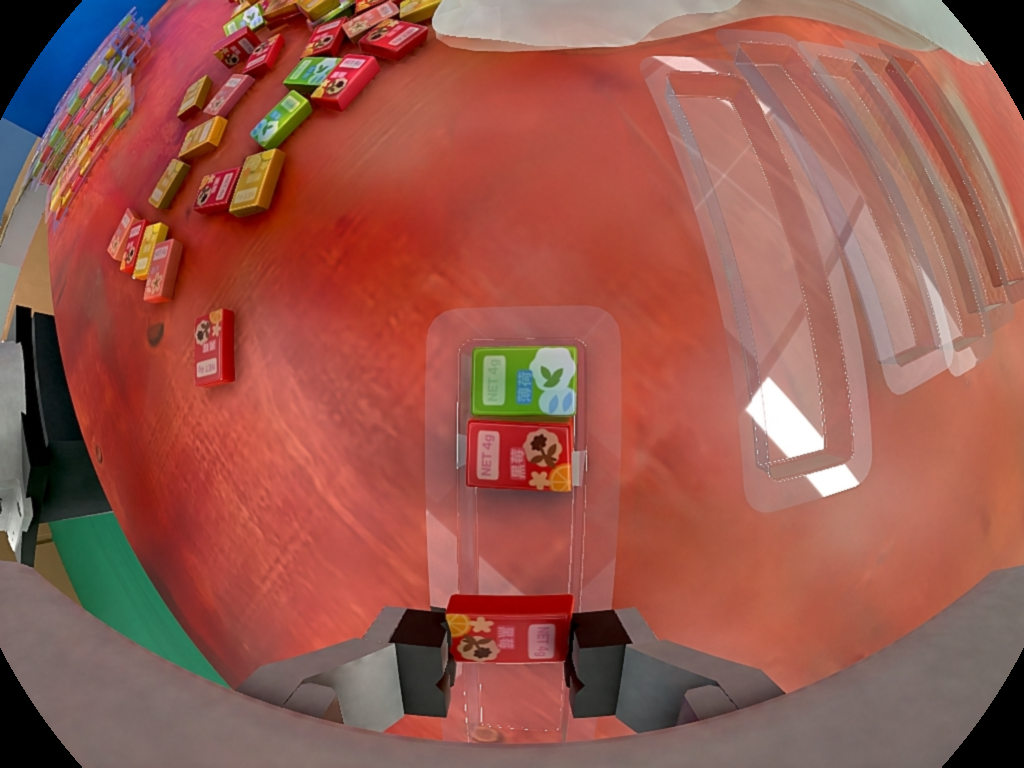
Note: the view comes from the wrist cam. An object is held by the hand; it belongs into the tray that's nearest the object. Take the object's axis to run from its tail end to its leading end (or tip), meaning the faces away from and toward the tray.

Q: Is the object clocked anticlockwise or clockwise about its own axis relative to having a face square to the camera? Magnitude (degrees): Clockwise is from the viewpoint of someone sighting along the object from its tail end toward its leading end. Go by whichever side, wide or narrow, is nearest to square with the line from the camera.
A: Clockwise, 1°
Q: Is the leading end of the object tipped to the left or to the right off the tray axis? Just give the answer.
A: Left
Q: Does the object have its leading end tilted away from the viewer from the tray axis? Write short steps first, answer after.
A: If it were straight, the object would be seen about 31° from end-on
It's seen about 46° from end-on
Its tail end leans 46 - 31 = 15° away from the viewer, so its leading end points toward the viewer
Answer: No
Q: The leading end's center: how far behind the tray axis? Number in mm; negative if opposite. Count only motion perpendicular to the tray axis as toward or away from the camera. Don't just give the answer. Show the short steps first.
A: Leading end at [512, 620], tray at [519, 594]
Gap along the axis ≈ 11.4 mm
Pushed straight in, it lands at [518, 597]
Its miss has a component of 2.9 px away from the viewer
Scale that way ≈ 3.51 px/mm
Offset = 2.9 / 3.51 = 0.8 mm
Answer: 0.8
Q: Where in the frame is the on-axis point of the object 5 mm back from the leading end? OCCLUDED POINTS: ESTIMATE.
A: [512, 636]
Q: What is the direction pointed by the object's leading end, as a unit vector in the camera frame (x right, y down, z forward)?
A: [-0.01, -0.21, 0.98]
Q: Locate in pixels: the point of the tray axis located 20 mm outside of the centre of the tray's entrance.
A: [508, 637]
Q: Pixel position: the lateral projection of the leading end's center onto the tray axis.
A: [513, 617]
